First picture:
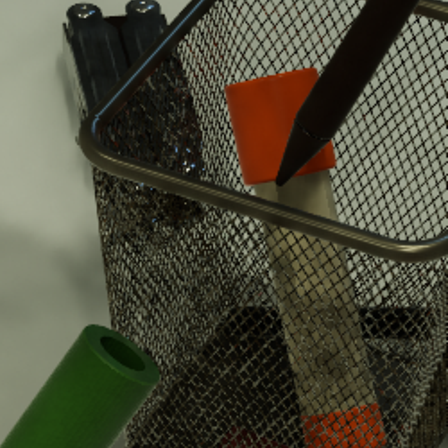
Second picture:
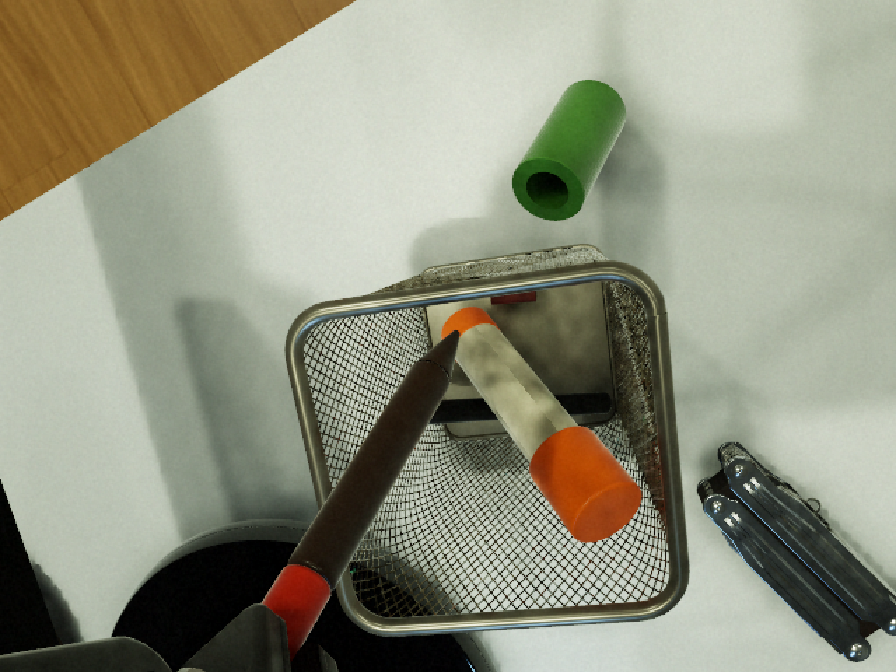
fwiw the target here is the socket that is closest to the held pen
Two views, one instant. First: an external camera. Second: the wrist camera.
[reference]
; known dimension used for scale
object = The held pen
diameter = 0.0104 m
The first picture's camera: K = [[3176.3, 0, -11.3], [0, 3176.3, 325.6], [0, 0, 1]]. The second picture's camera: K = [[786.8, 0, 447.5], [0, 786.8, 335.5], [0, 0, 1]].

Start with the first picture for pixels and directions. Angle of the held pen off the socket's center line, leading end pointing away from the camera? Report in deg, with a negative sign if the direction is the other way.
5
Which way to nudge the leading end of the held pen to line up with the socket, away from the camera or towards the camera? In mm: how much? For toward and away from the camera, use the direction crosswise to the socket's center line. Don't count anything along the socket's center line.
3.0 mm towards
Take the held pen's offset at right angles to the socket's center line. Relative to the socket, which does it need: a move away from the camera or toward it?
toward
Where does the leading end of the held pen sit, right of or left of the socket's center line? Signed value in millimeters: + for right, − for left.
6.2
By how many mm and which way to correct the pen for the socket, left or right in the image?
6.2 mm left
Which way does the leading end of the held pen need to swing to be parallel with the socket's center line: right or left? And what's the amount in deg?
4° left
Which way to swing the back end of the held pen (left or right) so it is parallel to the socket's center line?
Right
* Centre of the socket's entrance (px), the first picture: (122, 353)
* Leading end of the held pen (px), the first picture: (278, 184)
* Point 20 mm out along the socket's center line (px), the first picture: (168, 289)
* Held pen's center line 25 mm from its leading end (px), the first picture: (332, 98)
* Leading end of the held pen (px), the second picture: (456, 332)
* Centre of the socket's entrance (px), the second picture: (547, 190)
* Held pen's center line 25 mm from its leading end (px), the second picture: (416, 400)
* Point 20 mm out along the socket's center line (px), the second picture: (523, 233)
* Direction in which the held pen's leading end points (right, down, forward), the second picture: [0.38, -0.63, 0.68]
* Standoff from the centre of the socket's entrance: 56.0 mm
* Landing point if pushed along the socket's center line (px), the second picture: (532, 201)
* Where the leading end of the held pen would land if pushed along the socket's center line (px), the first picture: (146, 365)
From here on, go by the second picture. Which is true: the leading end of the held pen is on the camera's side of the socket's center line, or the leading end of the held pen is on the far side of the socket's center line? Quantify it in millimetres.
6.6 mm to the far side
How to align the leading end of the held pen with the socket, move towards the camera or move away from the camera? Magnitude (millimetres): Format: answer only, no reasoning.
6.6 mm towards
